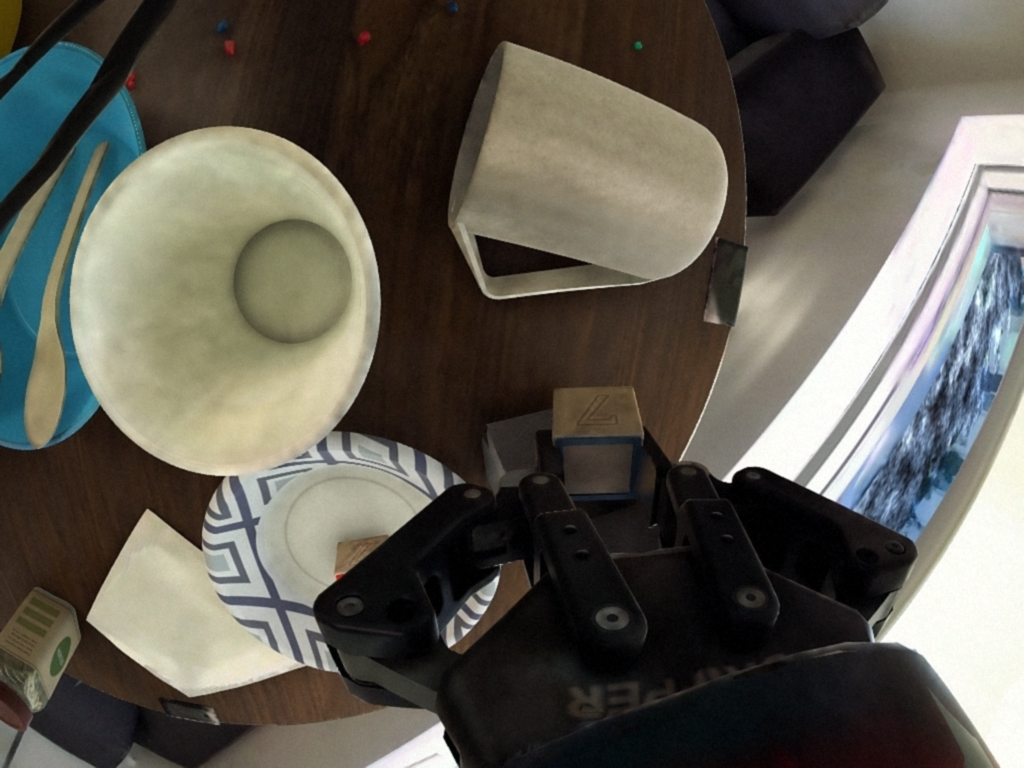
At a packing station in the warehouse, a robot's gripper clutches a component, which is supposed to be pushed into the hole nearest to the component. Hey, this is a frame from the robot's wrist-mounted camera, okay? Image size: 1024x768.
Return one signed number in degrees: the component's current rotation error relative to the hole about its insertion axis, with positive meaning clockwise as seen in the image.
21
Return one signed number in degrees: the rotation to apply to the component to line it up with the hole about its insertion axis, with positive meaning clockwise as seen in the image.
-21
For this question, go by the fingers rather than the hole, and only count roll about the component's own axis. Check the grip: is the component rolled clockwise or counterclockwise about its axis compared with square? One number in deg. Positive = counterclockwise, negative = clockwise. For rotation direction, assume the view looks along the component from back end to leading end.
-6
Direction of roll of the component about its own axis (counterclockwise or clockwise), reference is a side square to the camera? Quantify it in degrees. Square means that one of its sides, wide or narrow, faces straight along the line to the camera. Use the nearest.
5 deg counterclockwise
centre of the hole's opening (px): x=585, y=486
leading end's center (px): x=594, y=473
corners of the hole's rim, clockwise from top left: x=533, y=470, x=606, y=450, x=641, y=502, x=561, y=527
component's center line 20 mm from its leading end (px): x=596, y=432
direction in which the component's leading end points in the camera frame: [0.08, 0.85, 0.52]
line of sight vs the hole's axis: 44 deg
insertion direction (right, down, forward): [0.08, 0.84, 0.54]
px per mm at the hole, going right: 2.5
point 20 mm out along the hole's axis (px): x=587, y=447
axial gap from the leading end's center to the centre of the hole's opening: 7.1 mm
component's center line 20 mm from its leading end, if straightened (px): x=596, y=433
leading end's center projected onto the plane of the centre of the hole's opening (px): x=594, y=486
